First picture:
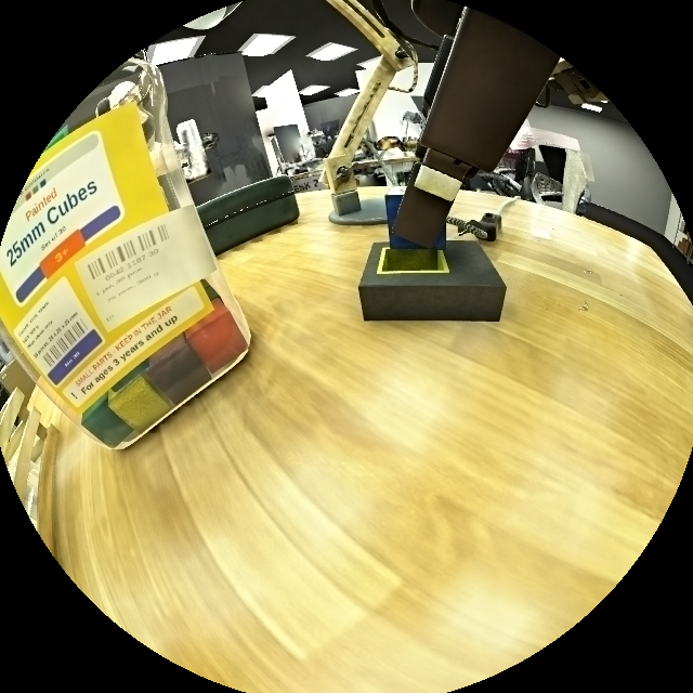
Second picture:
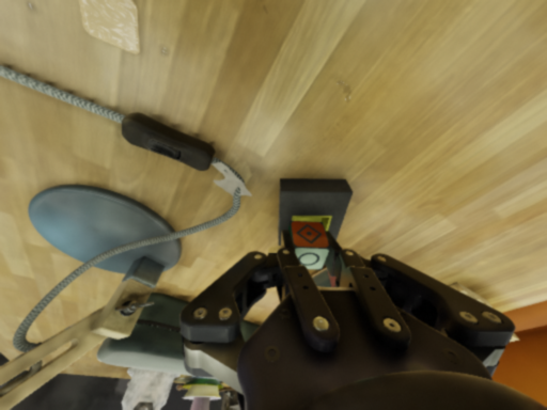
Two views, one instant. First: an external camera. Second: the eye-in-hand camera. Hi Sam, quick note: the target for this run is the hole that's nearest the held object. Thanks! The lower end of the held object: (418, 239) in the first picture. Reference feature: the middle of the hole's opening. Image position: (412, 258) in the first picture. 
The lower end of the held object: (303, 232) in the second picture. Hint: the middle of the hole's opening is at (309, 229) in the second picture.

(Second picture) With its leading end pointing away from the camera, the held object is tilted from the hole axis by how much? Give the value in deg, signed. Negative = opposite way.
0.9
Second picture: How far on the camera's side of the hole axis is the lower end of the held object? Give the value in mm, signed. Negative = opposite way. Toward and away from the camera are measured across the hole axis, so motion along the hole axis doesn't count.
5.9
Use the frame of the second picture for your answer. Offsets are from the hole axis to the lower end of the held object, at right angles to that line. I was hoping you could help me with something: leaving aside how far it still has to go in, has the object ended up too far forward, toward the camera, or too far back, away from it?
forward
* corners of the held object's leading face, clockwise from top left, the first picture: (395, 231), (442, 232), (446, 250), (390, 249)
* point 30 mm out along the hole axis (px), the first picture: (408, 205)
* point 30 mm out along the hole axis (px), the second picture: (314, 255)
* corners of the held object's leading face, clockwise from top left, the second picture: (289, 220), (322, 221), (315, 243), (285, 242)
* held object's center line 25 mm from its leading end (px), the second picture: (307, 255)
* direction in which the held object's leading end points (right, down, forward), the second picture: [-0.02, -0.62, 0.78]
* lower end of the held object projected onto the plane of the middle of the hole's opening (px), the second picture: (302, 226)
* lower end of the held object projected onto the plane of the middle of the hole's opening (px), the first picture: (419, 252)
